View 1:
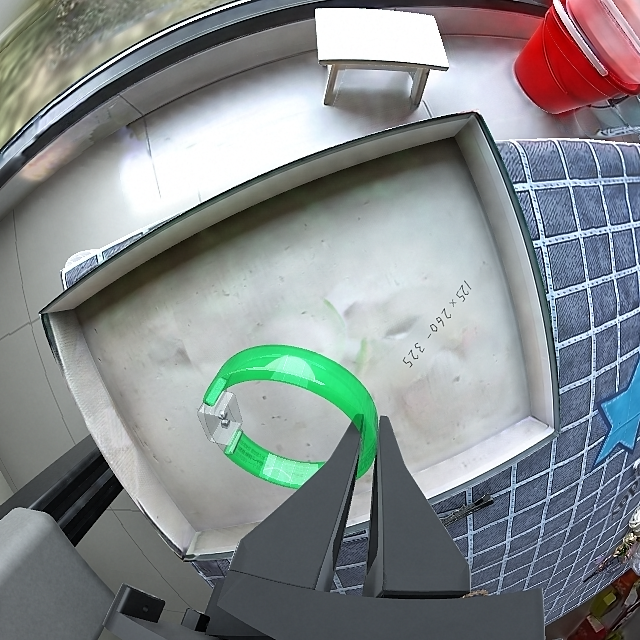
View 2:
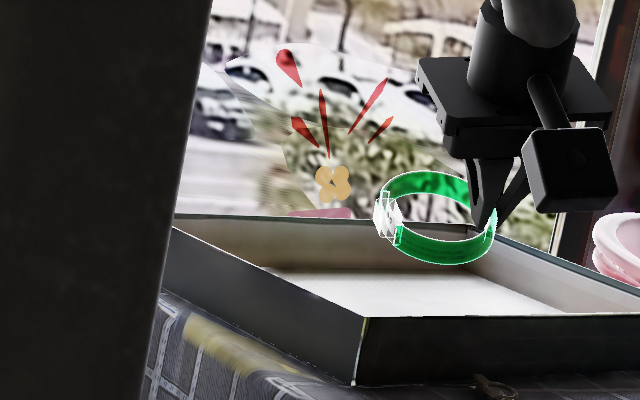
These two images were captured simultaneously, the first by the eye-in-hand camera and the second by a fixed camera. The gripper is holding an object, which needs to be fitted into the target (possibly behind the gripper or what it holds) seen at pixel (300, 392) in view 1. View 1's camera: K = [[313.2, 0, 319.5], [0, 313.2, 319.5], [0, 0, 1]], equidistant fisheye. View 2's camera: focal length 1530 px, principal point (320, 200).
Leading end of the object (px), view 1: (293, 417)
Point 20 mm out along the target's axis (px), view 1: (297, 409)
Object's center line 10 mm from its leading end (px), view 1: (287, 434)
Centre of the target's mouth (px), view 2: (427, 263)
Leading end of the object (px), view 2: (434, 226)
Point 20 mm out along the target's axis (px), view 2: (434, 232)
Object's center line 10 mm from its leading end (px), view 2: (437, 213)
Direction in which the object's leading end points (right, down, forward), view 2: [-0.12, 0.81, 0.57]
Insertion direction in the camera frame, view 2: [-0.19, 0.97, 0.16]
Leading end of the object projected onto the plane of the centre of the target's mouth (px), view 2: (426, 264)
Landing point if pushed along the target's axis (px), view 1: (297, 395)
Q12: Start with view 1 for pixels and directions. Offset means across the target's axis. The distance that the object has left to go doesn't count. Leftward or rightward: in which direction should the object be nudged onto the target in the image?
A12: Rightward
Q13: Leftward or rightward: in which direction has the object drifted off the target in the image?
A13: Leftward
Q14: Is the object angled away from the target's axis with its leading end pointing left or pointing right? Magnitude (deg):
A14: 6° right
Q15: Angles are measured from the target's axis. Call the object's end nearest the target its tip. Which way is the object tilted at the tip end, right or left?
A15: Right
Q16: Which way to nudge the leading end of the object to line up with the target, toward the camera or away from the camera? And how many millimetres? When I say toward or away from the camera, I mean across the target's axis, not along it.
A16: 2.2 mm toward
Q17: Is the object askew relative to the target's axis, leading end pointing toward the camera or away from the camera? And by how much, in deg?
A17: 25° toward
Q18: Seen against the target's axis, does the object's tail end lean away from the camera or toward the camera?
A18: Away
